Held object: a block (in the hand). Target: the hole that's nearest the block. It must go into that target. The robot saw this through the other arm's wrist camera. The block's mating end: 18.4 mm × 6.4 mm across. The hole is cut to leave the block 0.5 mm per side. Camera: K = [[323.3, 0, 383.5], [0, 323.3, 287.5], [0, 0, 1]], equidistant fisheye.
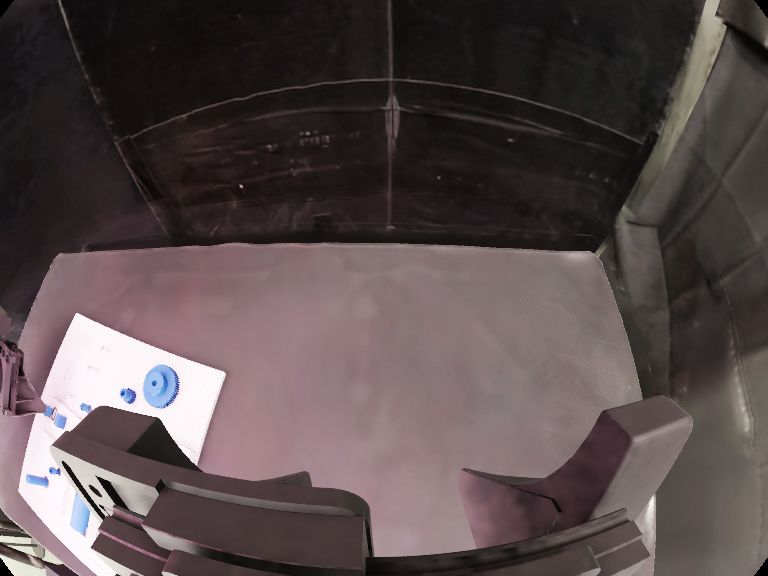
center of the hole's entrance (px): (54, 413)
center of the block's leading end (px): (51, 413)
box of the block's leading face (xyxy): [48, 407, 53, 418]
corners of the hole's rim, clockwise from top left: (54, 408), (56, 409), (53, 419), (51, 418)
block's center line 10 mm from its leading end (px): (47, 410)
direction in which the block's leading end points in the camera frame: [-0.02, 0.64, 0.77]
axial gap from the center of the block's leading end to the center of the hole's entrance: 3.3 mm
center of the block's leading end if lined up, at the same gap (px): (52, 413)
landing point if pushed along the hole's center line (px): (52, 413)
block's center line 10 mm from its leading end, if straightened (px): (47, 411)
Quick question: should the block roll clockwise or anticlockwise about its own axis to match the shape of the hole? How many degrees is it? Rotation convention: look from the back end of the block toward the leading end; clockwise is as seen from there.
Can't tell exactly from this view: somewhere between 9 deg clockwise and 34 deg anticlockwise. A closer look or another angle would help.
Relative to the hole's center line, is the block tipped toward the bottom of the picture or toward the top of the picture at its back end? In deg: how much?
Can't tell exactly from this view: somewhere between 12 deg up and 17 deg down. A closer look or another angle would help.
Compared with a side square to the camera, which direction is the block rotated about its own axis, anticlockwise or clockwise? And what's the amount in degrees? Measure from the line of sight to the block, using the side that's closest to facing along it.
Unclear from this view: probably between 42 deg clockwise and 0 deg. I'd look again from closer, or from another side.
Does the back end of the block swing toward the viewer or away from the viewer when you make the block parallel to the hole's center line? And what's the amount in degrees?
Hard to tell from this view: somewhere between 21 deg toward and 8 deg away. A closer look or another angle would help.
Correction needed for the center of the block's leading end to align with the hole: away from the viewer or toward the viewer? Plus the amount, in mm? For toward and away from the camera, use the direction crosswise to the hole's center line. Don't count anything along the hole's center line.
Can't tell exactly from this view: somewhere between 11.0 mm toward and 4.0 mm away. A closer look or another angle would help.
